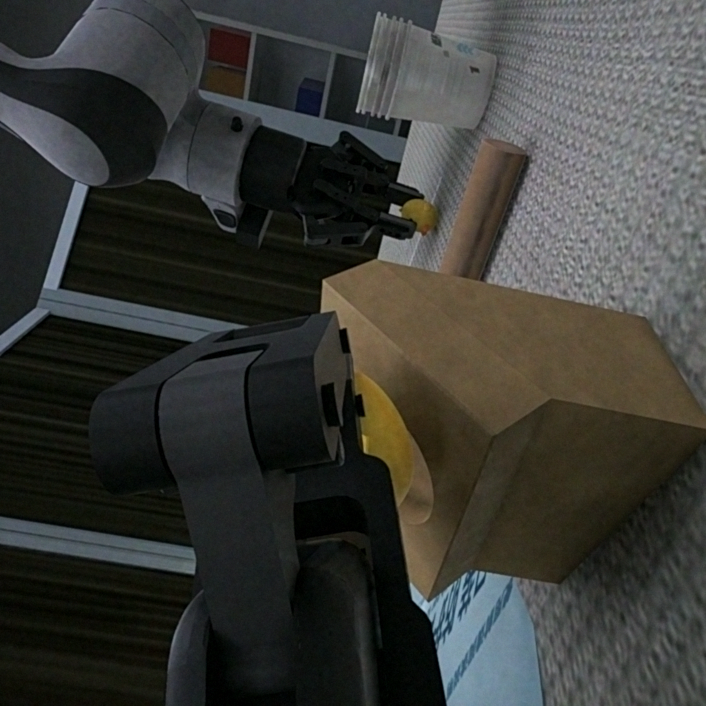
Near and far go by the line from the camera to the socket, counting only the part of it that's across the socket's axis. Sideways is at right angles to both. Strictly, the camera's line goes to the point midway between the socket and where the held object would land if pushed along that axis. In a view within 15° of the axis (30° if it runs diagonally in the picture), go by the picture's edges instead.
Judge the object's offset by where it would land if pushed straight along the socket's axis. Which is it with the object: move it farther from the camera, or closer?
Move it farther from the camera, 22.7 mm.

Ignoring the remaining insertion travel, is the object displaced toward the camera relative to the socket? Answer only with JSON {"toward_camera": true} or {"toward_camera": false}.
{"toward_camera": true}

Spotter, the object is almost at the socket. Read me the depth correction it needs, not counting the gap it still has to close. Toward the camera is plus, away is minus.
-22.7 mm

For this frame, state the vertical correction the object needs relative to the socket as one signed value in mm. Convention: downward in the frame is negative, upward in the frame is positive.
-9.7 mm

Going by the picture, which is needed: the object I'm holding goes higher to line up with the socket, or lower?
lower

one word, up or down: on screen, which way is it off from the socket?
up
